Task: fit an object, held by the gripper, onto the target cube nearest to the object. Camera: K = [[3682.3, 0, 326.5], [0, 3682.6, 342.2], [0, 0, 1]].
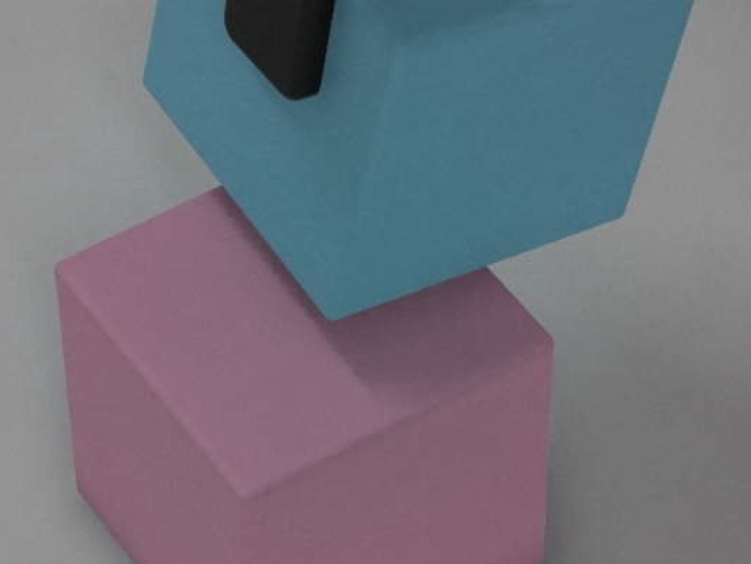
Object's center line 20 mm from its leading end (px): (403, 65)

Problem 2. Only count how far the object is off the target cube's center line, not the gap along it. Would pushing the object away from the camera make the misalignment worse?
Yes

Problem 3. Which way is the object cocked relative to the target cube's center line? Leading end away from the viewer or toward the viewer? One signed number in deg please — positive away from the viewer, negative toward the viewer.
-1.4
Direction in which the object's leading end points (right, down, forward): [-0.17, 0.67, 0.72]

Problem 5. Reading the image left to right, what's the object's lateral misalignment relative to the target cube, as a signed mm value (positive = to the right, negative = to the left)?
+13.7 mm

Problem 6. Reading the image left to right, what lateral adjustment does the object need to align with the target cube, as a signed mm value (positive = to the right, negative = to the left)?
-13.7 mm
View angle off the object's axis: 46.7°
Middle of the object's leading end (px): (381, 151)

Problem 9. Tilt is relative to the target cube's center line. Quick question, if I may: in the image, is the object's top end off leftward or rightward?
It is off 10.6° rightward.

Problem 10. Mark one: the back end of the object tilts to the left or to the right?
right
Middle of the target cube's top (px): (301, 299)
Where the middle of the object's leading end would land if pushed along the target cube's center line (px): (381, 193)
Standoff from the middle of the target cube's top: 10.3 mm
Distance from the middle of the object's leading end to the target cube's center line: 27.4 mm
